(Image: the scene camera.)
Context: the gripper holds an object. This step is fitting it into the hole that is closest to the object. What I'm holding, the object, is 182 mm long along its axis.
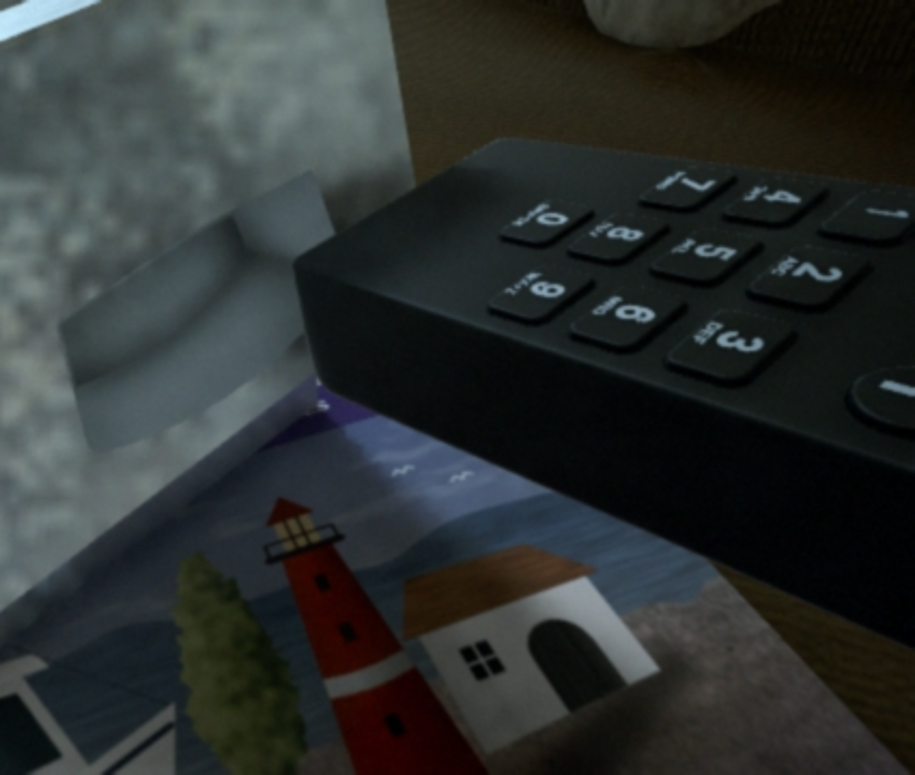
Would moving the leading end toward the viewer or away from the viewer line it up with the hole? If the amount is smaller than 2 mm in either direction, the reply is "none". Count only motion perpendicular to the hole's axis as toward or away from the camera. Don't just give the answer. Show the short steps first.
Leading end at (407, 263), hole at (218, 313)
Gap along the axis ≈ 8.9 mm
Pushed straight in, it lands at (360, 254)
Its miss has a component of 124.5 px away from the viewer
Scale that way ≈ 4.88 px/mm
Offset = 124.5 / 4.88 = 25.5 mm
Answer: toward
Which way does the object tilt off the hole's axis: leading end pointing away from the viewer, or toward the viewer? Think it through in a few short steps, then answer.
If it were straight, the object would be seen about 52° from end-on
It's seen about 49° from end-on
Its tail end leans 52 - 49 = 3° toward the viewer, so its leading end points away from the viewer
Answer: away
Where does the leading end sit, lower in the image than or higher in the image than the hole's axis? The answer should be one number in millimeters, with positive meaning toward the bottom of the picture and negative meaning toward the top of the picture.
-12.6
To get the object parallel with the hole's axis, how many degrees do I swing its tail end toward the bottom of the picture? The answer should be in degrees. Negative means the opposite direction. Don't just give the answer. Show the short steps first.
Leading end at (407, 263)
50 mm back along its center line: (768, 362)
If it were straight, that would be at (789, 333)
The difference has a component of 33.9 px toward the bottom of the picture
At about 9.93 px/mm, that's 33.9 / 9.93 = 3.4 mm
Its tail end leans asin(3.4 / 50) = 4° that way, so its leading end points toward the top of the picture
Answer: -4
